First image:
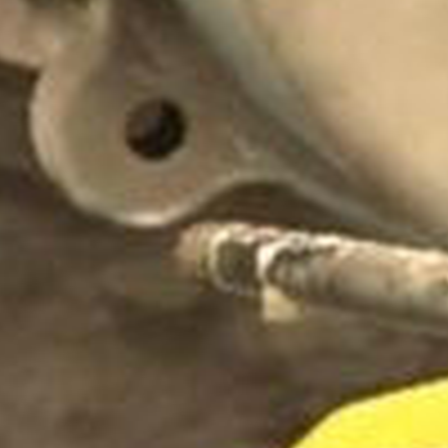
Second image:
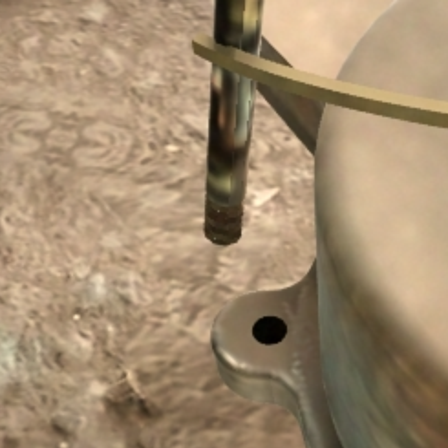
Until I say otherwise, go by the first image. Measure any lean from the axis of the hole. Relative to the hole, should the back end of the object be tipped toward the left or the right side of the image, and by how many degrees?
Toward the left side, 3 degrees
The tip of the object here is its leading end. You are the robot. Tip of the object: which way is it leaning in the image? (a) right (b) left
b
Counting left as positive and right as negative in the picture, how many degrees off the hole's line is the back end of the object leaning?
-3°
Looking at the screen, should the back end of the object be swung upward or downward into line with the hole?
downward
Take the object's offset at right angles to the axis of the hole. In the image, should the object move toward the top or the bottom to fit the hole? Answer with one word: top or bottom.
top
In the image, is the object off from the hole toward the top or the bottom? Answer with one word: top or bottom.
bottom
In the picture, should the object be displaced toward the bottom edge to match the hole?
No
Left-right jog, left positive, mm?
-1.6 mm
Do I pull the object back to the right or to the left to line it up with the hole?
right
